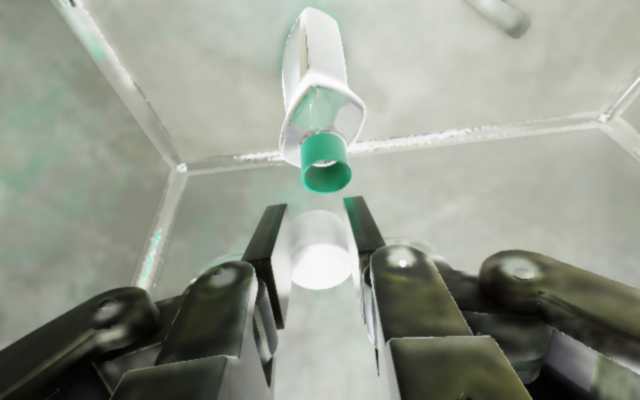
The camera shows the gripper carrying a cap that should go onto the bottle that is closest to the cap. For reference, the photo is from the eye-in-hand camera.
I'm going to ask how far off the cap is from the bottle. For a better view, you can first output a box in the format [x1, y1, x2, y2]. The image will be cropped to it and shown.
[200, 150, 410, 360]
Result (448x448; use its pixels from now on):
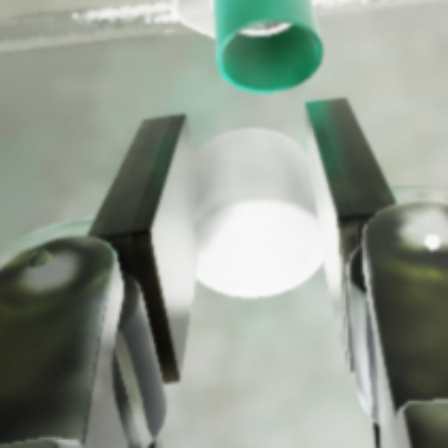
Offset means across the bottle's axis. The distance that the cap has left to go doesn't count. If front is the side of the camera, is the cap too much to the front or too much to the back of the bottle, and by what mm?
Too much to the back, 12.7 mm.
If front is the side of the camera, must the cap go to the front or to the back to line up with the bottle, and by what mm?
To the front, 12.7 mm.
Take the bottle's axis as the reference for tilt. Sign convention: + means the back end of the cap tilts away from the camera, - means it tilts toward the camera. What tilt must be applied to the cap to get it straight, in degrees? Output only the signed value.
+17
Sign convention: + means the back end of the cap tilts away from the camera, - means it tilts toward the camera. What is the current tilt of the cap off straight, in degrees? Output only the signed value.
-17
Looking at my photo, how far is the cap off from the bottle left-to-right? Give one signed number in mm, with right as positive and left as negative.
-6.5 mm
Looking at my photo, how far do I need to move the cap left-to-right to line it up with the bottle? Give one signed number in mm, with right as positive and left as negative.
+6.5 mm
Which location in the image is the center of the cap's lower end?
(249,178)
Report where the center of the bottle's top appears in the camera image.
(270,58)
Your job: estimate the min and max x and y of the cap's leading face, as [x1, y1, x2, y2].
[186, 127, 311, 223]
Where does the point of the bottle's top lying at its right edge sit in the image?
(323,52)
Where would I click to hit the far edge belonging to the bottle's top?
(273,93)
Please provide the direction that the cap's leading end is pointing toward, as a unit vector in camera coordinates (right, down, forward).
[-0.09, -0.56, 0.82]
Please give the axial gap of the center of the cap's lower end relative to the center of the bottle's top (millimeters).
17.7 mm
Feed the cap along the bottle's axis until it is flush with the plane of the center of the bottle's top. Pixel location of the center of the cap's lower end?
(242,104)
